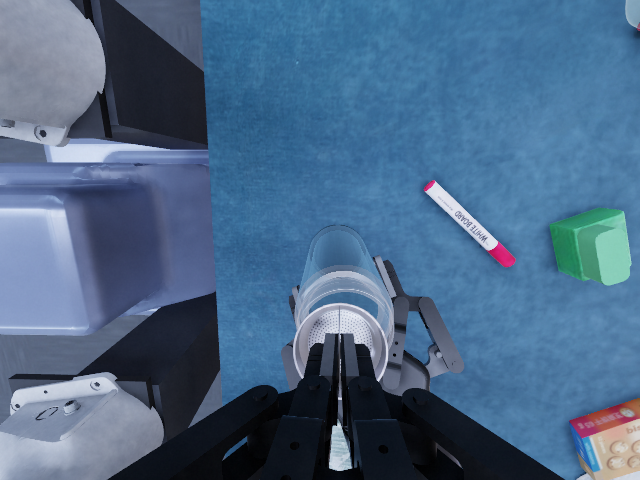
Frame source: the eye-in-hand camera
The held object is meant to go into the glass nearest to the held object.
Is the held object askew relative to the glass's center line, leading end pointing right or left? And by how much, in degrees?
0°
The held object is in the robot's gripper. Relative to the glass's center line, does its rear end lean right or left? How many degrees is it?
0°
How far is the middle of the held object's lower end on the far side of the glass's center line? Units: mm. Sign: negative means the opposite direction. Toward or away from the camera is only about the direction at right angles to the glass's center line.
-2.4
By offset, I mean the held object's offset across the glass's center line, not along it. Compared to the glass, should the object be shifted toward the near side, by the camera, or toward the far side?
Toward the far side, 2.4 mm.
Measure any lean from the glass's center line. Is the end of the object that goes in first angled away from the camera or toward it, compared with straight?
away
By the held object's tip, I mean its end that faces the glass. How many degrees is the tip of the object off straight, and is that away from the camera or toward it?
16°, away from the camera
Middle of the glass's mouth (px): (345, 332)
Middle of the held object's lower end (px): (339, 342)
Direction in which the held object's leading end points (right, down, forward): [0.06, 0.05, 1.00]
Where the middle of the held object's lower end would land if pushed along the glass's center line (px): (339, 329)
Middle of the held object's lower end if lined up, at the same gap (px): (346, 345)
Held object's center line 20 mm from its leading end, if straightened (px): (341, 365)
